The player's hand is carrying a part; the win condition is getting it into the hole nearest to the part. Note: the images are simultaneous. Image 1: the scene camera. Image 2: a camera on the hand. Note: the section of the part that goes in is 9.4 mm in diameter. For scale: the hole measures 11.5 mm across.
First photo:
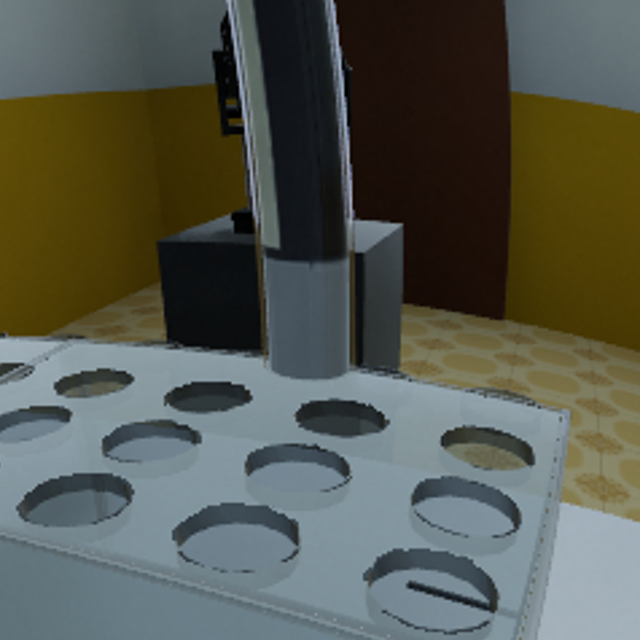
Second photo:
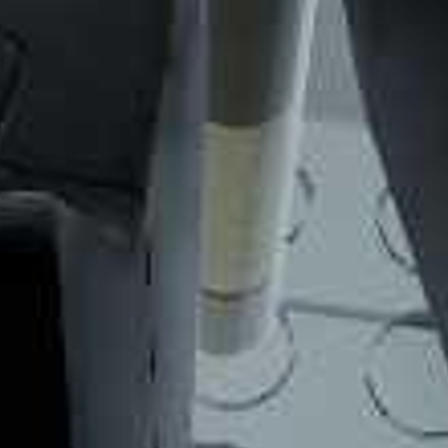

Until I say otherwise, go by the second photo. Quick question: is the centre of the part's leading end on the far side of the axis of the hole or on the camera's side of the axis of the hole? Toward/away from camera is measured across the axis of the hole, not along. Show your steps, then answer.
The second photo: lower end at (223, 311), hole at (231, 343)
The first photo: lower end at (309, 366), hole at (297, 468)
Let g be the gap along the axis, d the offset away from the second photo's camera, and s the offset to the right in the second photo
s ≈ -0.8 mm
In the second photo it looks 2.7 mm out along the axis: 0.38 g + 0.93 d + 0.01 s = 2.7
In the first photo it looks 10.6 mm out along the axis: 0.89 g - 0.44 d + 0.12 s = 10.6
Solving: g = 11.2 mm, d = -1.7 mm
Answer: Camera's side
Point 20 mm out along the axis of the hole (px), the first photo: (296, 287)
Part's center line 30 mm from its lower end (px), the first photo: (289, 72)
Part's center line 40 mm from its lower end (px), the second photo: (238, 83)
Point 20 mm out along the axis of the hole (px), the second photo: (234, 252)
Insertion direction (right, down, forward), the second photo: [0.01, 0.62, 0.78]
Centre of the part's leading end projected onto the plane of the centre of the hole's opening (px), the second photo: (222, 359)
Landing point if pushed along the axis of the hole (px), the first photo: (308, 462)
